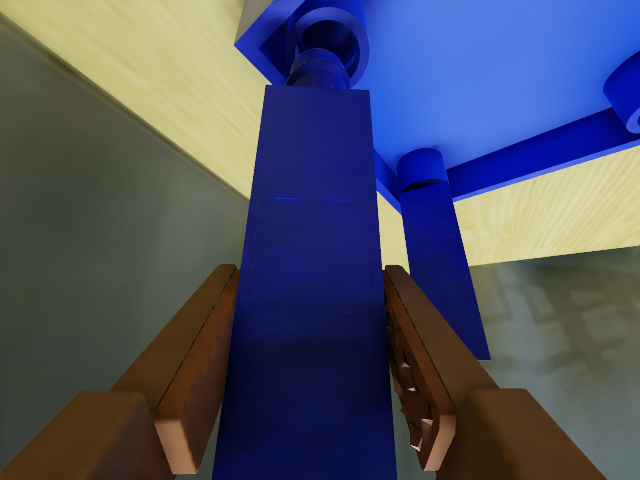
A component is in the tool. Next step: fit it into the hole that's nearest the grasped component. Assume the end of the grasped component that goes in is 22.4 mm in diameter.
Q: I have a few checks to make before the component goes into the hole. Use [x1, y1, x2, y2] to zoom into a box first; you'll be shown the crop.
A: [100, 0, 490, 390]
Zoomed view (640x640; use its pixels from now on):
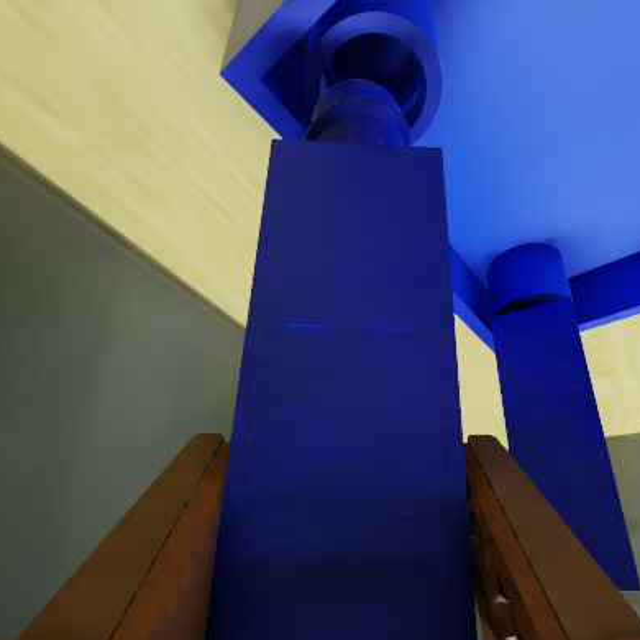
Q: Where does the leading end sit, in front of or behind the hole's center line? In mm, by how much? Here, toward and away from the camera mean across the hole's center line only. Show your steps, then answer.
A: Leading end at (356, 124), hole at (373, 95)
Gap along the axis ≈ 8.3 mm
Pushed straight in, it lands at (357, 101)
Its miss has a component of 6.2 px away from the viewer
Scale that way ≈ 4.49 px/mm
Offset = 6.2 / 4.49 = 1.4 mm
Answer: 1.4 mm behind
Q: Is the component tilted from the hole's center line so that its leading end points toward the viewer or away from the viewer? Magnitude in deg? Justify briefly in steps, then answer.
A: If it were straight, the component would be seen about 33° from end-on
It's seen about 36° from end-on
Its back end leans 36 - 33 = 3° away from the viewer, so its leading end points toward the viewer
Answer: 3° toward
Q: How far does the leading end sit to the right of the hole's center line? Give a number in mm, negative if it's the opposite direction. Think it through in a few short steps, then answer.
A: Leading end at (356, 124), hole at (373, 95)
Gap along the axis ≈ 8.3 mm
Pushed straight in, it lands at (357, 101)
Its miss has a component of 15.7 px to the left
Scale that way ≈ 4.3 px/mm
Offset = 15.7 / 4.3 = 3.7 mm
Answer: -3.7
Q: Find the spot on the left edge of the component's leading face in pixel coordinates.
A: (311, 123)
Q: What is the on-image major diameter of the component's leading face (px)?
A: 90
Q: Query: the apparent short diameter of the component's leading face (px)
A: 86
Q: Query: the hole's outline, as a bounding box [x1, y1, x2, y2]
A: [320, 32, 426, 145]
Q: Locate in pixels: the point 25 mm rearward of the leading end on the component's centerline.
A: (354, 209)
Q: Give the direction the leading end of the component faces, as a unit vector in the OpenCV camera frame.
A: [0.02, -0.93, 0.37]
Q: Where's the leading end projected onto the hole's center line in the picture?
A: (373, 118)
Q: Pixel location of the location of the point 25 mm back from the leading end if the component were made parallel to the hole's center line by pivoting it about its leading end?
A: (354, 204)
